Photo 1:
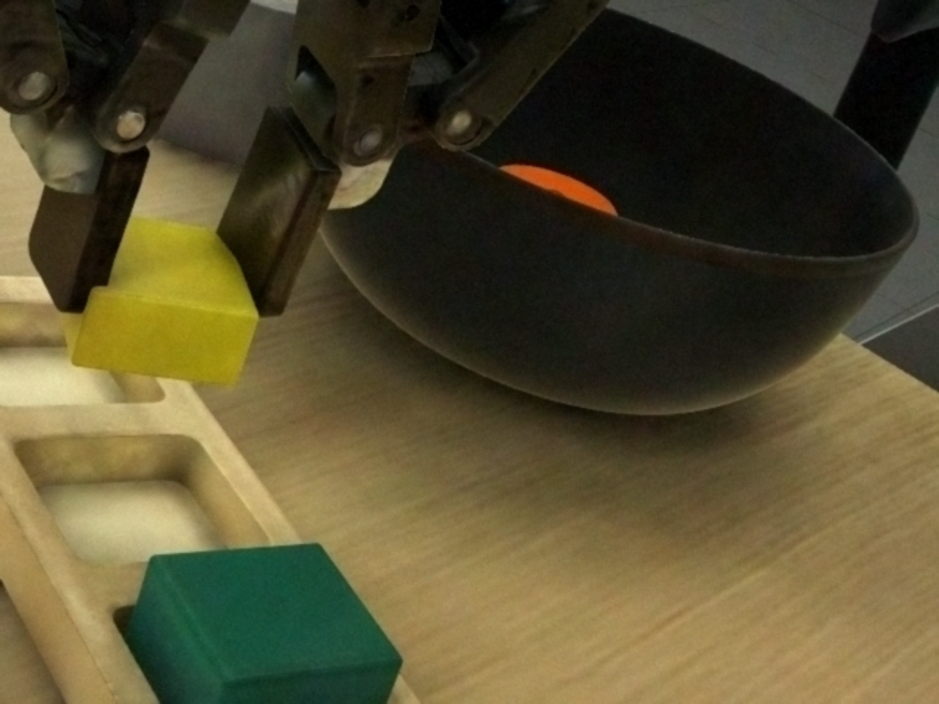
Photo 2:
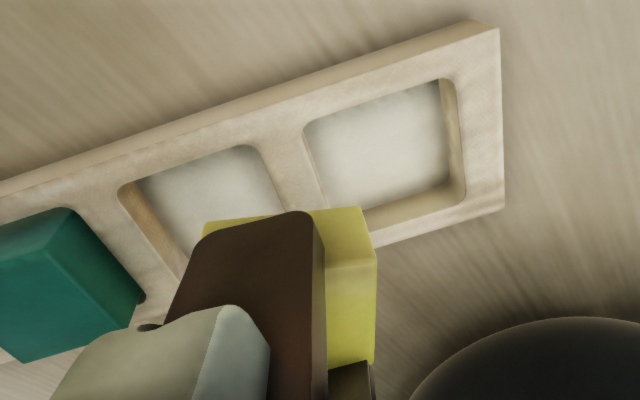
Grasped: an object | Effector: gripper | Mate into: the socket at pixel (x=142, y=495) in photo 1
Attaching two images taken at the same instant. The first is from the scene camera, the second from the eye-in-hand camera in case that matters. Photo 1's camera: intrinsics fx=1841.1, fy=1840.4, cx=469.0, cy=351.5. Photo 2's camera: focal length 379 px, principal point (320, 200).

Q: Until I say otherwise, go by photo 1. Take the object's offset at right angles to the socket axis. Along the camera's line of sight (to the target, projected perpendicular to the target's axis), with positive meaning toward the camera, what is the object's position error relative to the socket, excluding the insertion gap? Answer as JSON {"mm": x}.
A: {"mm": -18.6}
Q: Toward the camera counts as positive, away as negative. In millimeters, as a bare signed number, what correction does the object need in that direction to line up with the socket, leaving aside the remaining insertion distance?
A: 18.6
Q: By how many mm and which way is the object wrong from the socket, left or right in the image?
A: 8.5 mm left
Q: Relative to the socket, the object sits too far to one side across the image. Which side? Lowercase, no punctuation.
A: left
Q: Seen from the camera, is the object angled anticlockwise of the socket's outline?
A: No
